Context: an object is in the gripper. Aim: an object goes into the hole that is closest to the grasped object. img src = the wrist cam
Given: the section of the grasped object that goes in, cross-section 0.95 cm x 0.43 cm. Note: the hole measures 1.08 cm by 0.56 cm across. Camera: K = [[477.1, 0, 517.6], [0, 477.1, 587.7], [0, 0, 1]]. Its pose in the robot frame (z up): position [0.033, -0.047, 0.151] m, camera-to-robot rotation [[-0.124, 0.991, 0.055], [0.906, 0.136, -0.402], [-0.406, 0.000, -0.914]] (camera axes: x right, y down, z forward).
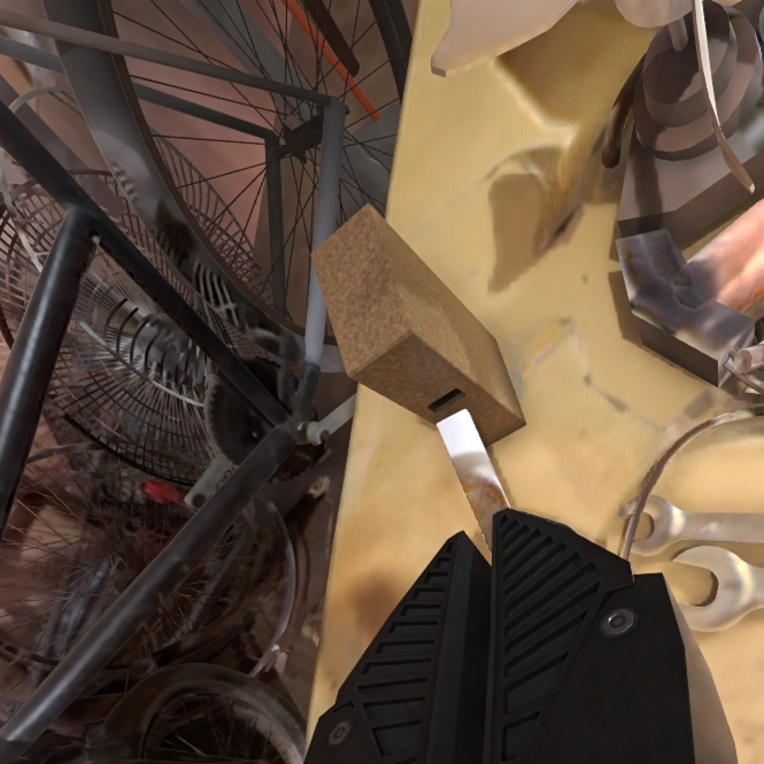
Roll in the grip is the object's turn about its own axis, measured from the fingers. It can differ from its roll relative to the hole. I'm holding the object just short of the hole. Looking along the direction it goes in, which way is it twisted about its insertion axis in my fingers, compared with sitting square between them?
Clockwise
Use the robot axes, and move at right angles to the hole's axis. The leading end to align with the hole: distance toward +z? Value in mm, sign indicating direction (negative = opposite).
-2.2
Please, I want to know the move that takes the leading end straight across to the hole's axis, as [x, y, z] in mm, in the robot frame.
[0.5, -0.9, -2.2]
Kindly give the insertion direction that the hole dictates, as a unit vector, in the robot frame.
[-0.88, -0.48, 0.00]
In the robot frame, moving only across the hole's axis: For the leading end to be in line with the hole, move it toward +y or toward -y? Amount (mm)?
0.9 mm -y
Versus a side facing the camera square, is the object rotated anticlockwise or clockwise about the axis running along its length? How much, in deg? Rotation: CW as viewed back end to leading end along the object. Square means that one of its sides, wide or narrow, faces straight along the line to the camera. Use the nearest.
8° anticlockwise
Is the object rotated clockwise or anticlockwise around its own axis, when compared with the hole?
Clockwise
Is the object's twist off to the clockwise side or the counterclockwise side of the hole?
clockwise
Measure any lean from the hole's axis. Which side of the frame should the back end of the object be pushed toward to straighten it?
Left
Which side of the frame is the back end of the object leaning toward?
Right
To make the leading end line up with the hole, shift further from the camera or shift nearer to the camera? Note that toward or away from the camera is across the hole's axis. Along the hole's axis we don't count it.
Further
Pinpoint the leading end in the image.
[452, 419]
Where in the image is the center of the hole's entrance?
[446, 401]
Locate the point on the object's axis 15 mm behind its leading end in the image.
[473, 467]
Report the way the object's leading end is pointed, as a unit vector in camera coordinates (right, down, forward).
[-0.39, -0.91, 0.13]
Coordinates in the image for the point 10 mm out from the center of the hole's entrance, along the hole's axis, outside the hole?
[457, 432]
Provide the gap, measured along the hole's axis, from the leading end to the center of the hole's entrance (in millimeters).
7.2
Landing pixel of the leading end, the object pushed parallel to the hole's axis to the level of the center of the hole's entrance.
[445, 396]
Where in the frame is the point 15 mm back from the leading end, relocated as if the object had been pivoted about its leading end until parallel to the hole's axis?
[469, 468]
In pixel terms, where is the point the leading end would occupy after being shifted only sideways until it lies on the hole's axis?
[454, 423]
